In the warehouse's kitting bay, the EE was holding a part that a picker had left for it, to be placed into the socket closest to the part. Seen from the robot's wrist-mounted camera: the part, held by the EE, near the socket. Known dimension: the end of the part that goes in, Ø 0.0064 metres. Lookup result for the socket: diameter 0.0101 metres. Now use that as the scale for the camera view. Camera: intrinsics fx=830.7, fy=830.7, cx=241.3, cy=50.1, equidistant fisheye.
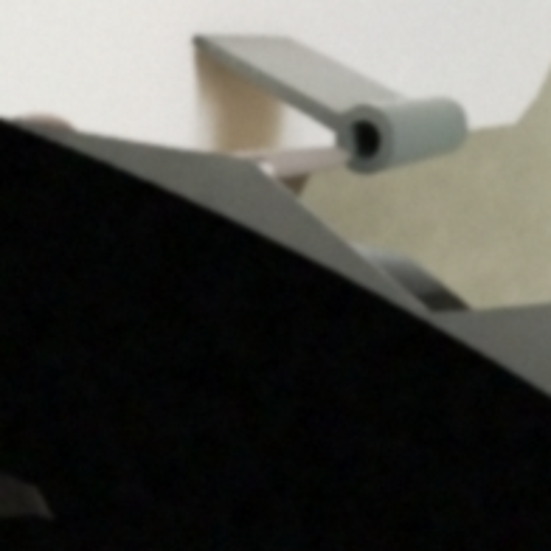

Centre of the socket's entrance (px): [363, 139]
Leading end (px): [348, 155]
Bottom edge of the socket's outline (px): [366, 159]
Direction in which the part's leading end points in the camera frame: [0.59, 0.05, 0.81]
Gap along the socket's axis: 0.1 mm
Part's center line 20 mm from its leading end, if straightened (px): [306, 164]
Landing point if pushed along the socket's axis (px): [348, 155]
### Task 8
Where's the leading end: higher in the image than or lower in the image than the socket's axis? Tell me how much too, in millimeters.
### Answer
3.4 mm lower
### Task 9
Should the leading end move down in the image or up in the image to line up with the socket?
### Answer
Up
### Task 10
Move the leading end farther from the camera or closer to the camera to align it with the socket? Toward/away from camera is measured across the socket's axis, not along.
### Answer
Closer
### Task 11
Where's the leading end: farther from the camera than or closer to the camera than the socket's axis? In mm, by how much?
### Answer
5.1 mm farther
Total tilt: 3.2 degrees
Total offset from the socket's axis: 6.1 mm
